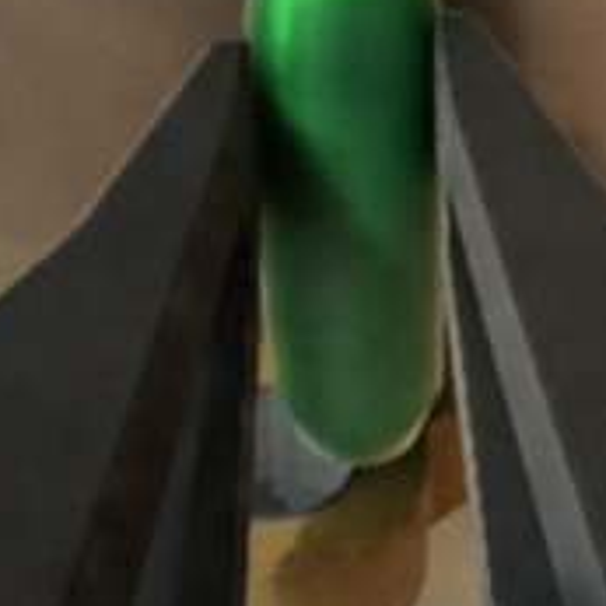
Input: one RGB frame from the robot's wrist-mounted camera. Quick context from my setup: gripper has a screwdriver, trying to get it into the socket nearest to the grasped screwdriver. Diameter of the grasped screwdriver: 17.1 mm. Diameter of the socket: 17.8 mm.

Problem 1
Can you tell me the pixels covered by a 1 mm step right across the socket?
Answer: 9.7

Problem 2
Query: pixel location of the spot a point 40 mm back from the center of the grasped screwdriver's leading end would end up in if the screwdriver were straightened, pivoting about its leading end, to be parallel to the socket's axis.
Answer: [355, 134]

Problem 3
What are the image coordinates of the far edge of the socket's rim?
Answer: [267, 389]

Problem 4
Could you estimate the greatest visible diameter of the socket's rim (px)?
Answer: 172 px

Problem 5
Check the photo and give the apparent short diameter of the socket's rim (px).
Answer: 124 px

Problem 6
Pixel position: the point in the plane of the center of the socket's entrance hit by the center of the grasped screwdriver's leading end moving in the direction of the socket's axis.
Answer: [359, 434]

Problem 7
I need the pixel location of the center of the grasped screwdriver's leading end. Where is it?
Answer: [359, 427]

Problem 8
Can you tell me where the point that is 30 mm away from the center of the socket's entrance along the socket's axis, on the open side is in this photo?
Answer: [252, 245]

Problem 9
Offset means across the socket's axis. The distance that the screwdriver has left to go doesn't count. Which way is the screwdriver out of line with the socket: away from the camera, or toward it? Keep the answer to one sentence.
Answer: It is out of line away from the camera.

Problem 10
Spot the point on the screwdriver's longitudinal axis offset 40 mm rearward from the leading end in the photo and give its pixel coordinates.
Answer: [347, 133]

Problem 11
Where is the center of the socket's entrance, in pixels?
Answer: [267, 450]

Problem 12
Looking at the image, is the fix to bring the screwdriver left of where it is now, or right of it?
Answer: The fix is to bring it left.

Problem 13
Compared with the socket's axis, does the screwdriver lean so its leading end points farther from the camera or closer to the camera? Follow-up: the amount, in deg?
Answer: closer, 0.2°
